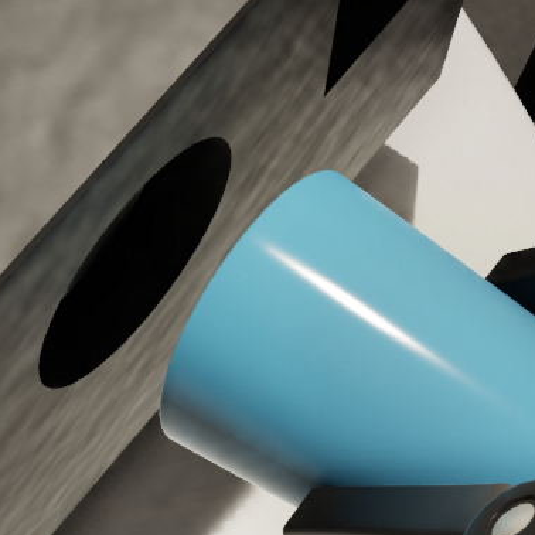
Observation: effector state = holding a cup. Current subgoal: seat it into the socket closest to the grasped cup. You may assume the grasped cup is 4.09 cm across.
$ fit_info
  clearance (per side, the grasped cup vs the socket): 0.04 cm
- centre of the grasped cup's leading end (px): (253, 307)
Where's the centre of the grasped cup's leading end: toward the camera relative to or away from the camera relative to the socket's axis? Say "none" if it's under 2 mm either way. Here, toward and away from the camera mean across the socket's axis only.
toward
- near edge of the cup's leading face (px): (211, 275)
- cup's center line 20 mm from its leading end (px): (380, 387)
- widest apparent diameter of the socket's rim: 305 px
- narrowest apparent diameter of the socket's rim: 86 px
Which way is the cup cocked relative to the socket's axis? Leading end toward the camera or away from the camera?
away
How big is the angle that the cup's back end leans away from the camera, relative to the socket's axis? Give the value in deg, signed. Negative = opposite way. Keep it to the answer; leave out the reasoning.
-6
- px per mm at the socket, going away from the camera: 2.1
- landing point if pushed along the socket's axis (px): (149, 231)
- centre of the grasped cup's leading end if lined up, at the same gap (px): (238, 341)
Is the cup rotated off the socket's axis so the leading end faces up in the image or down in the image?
down
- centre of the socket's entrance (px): (137, 266)
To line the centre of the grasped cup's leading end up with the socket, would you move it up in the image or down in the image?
down
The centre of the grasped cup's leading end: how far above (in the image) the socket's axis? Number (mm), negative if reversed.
4.8
